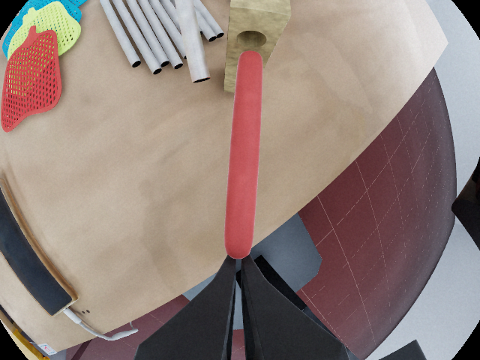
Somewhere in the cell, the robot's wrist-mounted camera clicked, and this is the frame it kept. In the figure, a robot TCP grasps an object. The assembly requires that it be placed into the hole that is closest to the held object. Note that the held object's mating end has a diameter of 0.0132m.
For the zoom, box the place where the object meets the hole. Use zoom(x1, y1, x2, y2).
zoom(160, 0, 330, 170)
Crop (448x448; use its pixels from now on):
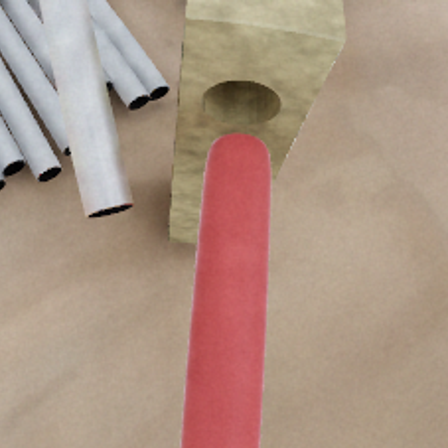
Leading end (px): x=239, y=148
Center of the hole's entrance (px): x=241, y=104
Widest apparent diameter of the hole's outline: 81 px
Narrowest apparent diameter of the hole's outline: 45 px
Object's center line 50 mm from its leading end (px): x=224, y=386
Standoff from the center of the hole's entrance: 7.7 mm
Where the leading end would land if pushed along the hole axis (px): x=240, y=119
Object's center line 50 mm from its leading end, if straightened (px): x=228, y=389

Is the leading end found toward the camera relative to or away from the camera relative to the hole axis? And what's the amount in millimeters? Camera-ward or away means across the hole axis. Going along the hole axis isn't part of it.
Away, 5.5 mm

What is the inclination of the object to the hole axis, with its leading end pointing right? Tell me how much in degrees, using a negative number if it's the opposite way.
1

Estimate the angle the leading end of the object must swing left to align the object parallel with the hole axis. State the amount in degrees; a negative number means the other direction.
1

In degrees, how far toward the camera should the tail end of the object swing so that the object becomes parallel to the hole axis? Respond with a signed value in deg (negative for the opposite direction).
-4
